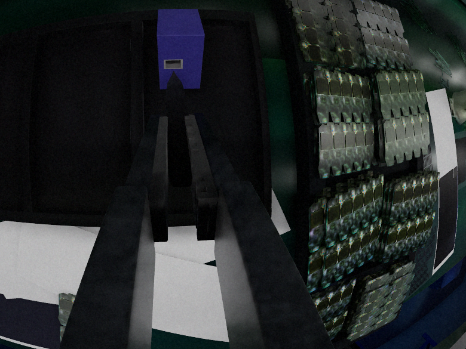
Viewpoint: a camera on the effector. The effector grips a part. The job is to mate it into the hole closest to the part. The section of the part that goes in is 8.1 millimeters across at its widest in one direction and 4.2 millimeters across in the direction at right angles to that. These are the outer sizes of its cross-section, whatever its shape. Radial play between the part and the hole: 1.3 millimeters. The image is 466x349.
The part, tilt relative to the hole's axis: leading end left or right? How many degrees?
0°

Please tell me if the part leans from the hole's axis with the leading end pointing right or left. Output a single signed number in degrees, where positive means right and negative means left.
0

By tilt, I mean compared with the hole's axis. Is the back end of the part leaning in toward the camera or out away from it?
toward

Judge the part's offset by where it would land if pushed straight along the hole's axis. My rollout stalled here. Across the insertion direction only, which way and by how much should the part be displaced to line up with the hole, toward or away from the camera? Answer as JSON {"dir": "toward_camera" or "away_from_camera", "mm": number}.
{"dir": "toward_camera", "mm": 3}

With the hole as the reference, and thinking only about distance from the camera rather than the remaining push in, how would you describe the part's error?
Further from the camera than the target

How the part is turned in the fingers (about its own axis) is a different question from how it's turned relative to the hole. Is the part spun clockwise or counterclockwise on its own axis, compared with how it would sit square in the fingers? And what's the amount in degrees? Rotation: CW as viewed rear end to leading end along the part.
Clockwise, 1°

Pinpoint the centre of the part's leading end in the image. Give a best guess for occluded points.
(173, 72)

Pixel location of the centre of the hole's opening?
(173, 64)

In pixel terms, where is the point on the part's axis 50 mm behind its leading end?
(174, 94)

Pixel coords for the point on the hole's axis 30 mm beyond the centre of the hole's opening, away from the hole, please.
(174, 92)

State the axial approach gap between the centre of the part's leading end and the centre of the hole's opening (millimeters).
6 mm

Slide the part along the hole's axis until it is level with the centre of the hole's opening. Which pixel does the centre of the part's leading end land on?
(173, 67)

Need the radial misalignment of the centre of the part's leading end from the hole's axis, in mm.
3 mm

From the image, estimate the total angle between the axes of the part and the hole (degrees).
24°
